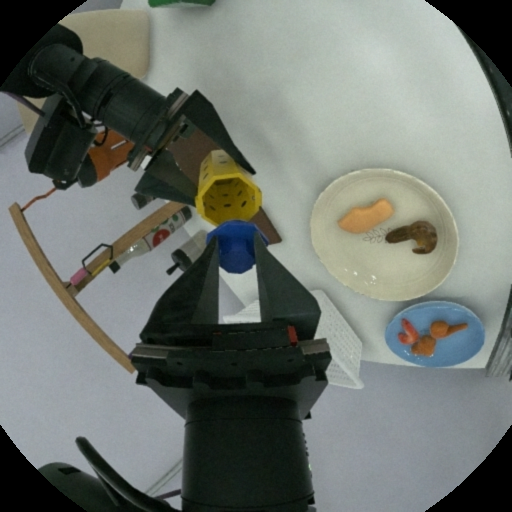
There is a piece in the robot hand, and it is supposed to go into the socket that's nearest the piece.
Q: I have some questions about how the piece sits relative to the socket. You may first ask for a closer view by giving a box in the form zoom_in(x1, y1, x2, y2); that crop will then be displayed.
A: zoom_in(170, 160, 330, 320)
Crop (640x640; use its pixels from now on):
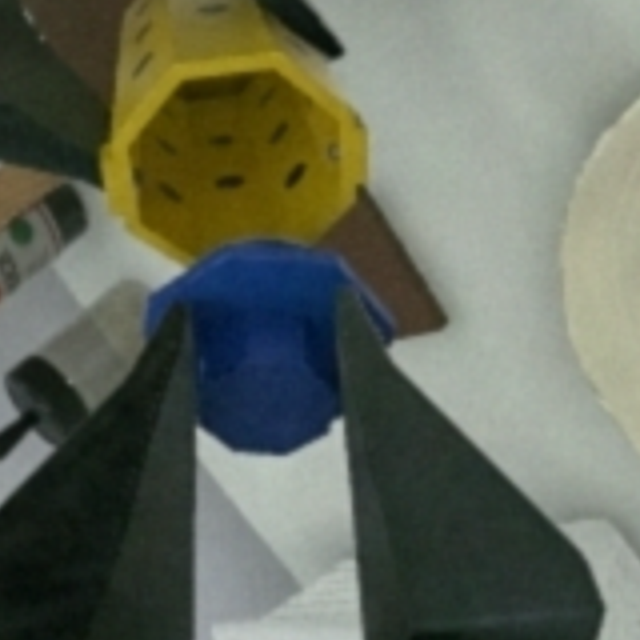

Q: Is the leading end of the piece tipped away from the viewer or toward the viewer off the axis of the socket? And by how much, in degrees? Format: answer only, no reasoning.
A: toward, 4°

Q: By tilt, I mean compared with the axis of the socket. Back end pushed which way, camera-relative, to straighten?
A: Toward the camera.

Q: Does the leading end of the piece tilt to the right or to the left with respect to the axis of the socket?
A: right

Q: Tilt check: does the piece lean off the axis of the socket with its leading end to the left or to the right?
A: right

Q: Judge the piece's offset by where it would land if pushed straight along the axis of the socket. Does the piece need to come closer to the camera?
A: Yes.

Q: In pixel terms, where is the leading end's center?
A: [265, 306]

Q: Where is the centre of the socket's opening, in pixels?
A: [237, 171]

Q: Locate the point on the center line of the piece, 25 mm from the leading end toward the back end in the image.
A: [267, 395]

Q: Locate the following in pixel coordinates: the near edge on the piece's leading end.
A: [247, 234]

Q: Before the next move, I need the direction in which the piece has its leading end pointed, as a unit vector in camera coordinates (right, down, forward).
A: [-0.08, -0.71, 0.70]

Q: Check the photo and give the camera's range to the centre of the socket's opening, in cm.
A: 16.3 cm

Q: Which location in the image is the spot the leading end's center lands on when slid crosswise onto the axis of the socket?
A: [241, 187]

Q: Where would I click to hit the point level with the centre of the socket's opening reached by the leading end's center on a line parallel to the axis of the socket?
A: [261, 287]

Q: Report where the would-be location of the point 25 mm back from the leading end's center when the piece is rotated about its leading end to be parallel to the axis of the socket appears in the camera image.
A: [283, 385]
